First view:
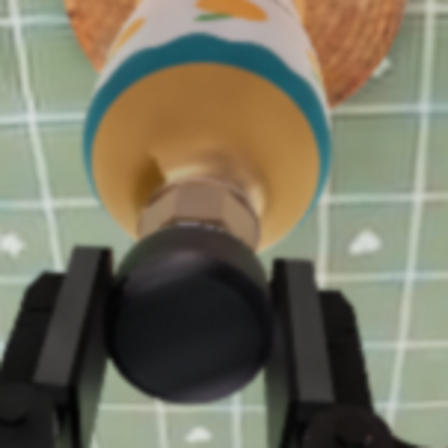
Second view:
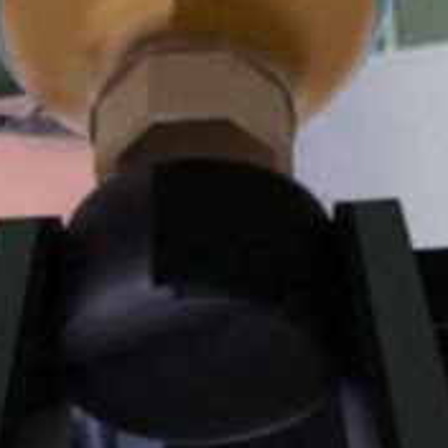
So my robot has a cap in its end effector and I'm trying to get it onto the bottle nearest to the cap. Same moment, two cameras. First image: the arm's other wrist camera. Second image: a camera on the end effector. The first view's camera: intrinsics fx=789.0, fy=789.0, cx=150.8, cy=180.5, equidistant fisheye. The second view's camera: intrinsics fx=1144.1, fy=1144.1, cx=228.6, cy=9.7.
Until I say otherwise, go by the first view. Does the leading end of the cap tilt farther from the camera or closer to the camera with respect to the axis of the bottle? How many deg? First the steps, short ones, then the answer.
Leading end at (191, 292)
10 mm back along its center line: (189, 318)
If it were straight, that would be at (188, 325)
The difference has a component of 7.3 px closer to the camera
At about 4.25 px/mm, that's 7.3 / 4.25 = 1.7 mm
Its rear end leans asin(1.7 / 10) = 10° that way, so its leading end points farther from the camera
=> Farther, 10 deg
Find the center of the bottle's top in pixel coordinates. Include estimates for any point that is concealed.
(195, 266)
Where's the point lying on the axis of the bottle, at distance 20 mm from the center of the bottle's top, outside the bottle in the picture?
(188, 332)
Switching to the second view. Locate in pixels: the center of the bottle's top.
(194, 190)
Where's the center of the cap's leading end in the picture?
(198, 235)
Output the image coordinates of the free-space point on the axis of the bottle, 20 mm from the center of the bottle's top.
(199, 319)
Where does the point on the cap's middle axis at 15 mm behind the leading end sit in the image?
(202, 355)
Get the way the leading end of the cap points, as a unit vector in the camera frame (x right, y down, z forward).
[-0.04, -0.66, 0.75]
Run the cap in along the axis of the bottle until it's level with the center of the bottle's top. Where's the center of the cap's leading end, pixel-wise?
(196, 188)
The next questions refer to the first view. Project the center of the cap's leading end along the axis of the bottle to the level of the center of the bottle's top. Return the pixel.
(194, 267)
